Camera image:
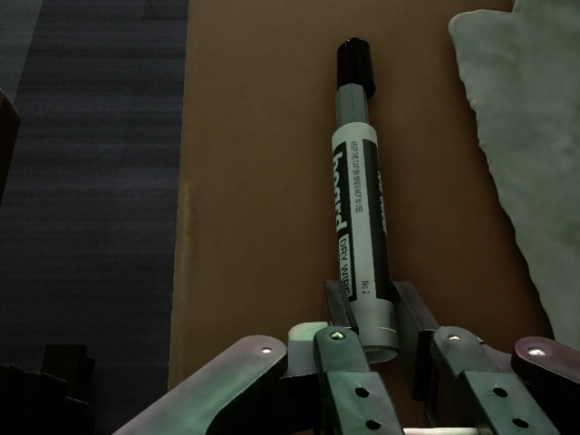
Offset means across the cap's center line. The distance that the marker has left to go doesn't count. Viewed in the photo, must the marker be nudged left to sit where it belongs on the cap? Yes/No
No
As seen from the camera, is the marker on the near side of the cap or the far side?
near
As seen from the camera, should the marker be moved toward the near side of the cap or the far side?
far
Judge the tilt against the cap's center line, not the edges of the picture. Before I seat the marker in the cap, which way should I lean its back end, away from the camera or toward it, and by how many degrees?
Away from the camera, by 5 degrees.
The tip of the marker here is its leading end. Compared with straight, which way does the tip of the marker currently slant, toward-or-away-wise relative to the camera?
Away from the camera
